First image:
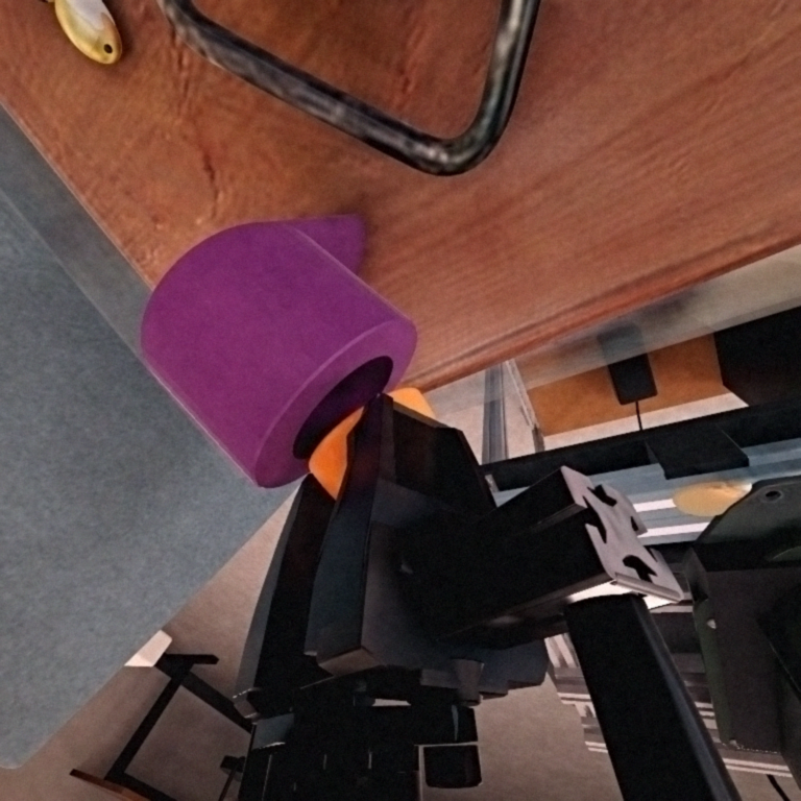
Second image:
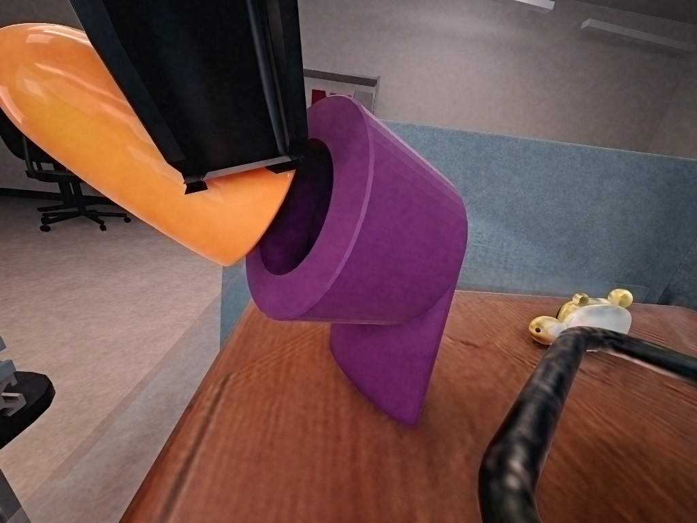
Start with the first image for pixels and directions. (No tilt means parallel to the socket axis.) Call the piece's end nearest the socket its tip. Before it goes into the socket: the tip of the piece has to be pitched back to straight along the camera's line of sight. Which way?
Toward the lens
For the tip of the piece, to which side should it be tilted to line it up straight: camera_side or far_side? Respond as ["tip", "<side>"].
["tip", "camera_side"]
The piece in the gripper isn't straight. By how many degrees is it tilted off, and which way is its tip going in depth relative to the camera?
5°, tip away from the camera
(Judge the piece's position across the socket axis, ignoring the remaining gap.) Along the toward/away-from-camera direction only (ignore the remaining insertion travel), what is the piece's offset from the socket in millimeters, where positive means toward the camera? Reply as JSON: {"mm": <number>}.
{"mm": -3}
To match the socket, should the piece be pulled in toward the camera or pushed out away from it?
Pulled in
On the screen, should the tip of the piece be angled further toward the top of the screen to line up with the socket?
No
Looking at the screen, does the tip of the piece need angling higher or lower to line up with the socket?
Lower
